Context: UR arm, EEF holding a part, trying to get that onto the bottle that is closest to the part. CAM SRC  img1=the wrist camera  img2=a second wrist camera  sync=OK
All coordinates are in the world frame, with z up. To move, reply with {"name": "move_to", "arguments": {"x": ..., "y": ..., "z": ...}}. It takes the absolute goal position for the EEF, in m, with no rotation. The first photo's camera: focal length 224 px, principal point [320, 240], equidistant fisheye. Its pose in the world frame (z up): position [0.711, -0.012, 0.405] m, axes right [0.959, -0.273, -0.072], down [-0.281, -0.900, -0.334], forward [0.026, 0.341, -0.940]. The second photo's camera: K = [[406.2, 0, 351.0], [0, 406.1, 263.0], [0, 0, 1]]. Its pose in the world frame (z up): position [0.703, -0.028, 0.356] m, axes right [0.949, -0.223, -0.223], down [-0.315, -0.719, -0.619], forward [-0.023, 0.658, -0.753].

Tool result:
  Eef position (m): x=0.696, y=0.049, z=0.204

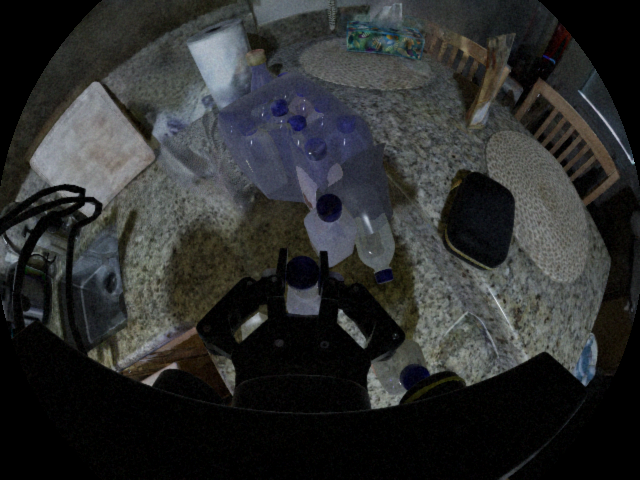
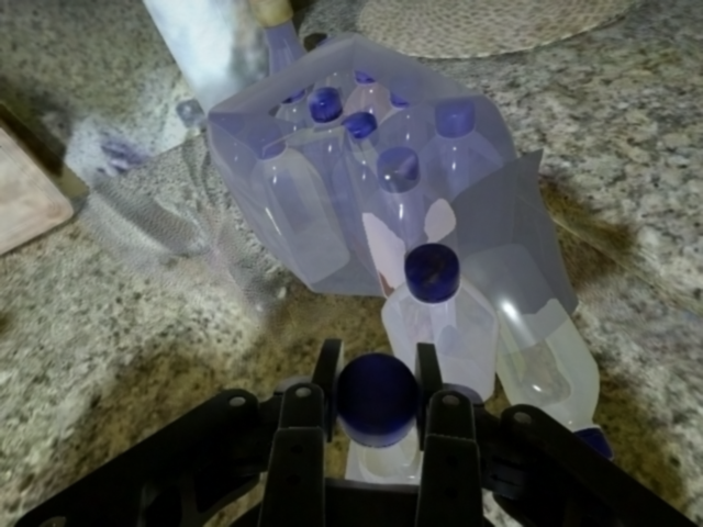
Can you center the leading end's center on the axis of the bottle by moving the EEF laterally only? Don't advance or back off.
{"name": "move_to", "arguments": {"x": 0.694, "y": 0.042, "z": 0.204}}
